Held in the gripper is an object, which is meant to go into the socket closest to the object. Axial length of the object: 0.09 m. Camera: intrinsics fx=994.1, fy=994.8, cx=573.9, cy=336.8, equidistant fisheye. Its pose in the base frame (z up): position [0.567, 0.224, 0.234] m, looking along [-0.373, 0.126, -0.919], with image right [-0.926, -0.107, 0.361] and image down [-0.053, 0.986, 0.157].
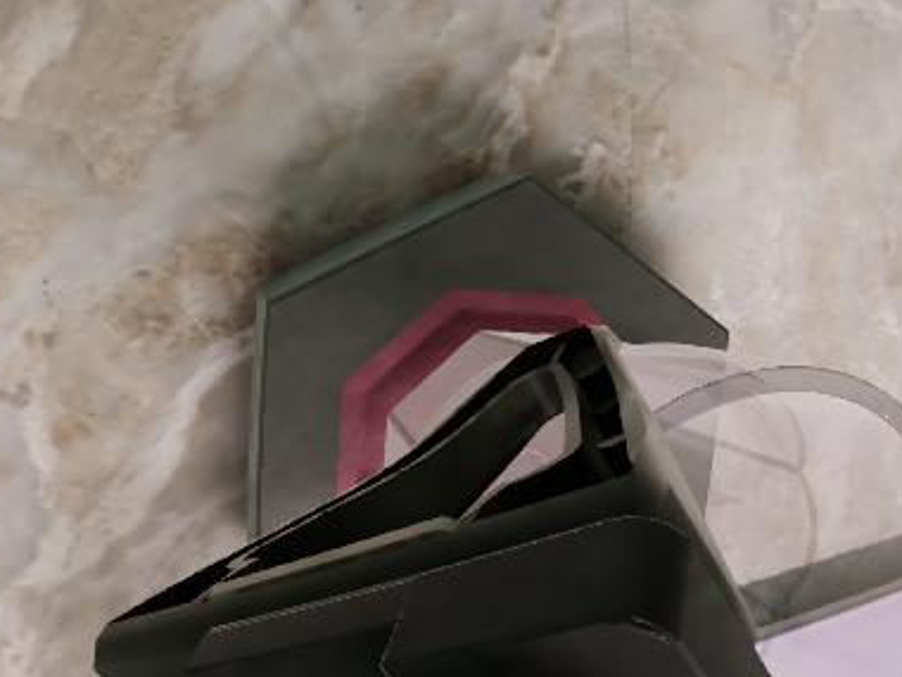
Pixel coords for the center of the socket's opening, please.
(502, 456)

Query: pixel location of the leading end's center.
(518, 470)

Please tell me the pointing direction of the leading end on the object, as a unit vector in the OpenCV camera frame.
[-0.42, -0.18, 0.89]

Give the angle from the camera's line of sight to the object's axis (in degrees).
28.7

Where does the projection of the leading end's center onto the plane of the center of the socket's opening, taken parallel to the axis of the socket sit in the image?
(511, 464)

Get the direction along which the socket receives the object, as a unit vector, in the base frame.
[0.00, 0.00, -1.00]

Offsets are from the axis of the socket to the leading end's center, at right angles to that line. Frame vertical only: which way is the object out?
Toward the bottom

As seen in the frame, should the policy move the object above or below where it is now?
Above

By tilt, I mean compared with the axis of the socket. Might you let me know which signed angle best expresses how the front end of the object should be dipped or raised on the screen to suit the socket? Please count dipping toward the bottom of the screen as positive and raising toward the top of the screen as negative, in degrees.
+1.8°

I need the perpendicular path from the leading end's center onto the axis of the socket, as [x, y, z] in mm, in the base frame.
[2.3, -1.9, 0.0]

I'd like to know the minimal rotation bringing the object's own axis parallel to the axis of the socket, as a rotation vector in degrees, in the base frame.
[1, 4, 0]

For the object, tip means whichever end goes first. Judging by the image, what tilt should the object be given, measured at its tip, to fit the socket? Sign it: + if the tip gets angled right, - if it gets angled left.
3.9°

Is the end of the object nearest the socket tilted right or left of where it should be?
left
